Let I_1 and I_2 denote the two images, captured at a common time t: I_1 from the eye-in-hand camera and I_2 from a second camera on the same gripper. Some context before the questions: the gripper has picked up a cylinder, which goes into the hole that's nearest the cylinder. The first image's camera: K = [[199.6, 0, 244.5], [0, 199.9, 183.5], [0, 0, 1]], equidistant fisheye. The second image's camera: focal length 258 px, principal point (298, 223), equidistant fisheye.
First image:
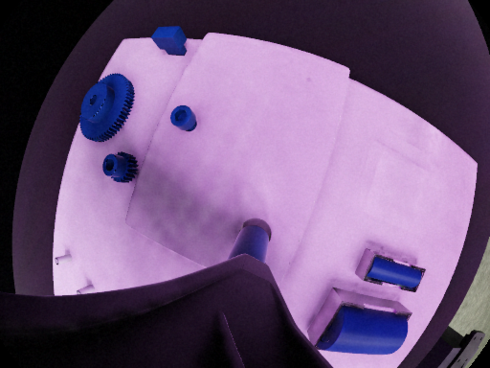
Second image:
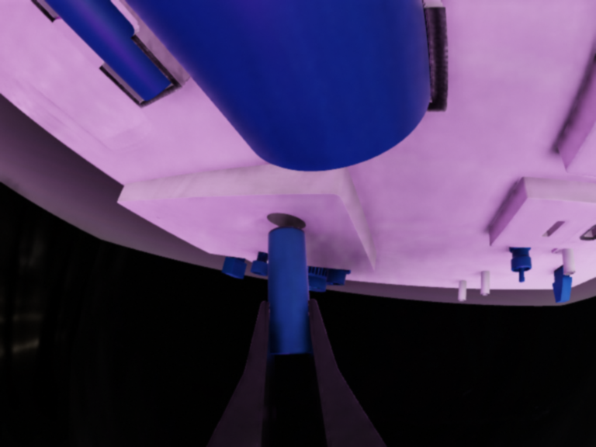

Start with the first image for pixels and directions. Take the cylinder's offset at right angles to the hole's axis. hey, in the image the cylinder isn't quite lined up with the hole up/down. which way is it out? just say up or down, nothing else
down

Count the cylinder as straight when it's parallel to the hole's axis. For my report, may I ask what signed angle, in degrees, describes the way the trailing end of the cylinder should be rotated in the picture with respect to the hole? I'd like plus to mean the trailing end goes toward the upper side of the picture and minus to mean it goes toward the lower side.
+15°

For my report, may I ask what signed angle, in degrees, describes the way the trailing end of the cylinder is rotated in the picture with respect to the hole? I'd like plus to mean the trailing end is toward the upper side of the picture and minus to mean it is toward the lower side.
-15°

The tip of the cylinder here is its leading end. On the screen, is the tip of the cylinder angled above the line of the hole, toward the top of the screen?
Yes

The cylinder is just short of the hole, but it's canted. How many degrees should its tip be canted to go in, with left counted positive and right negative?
+4°
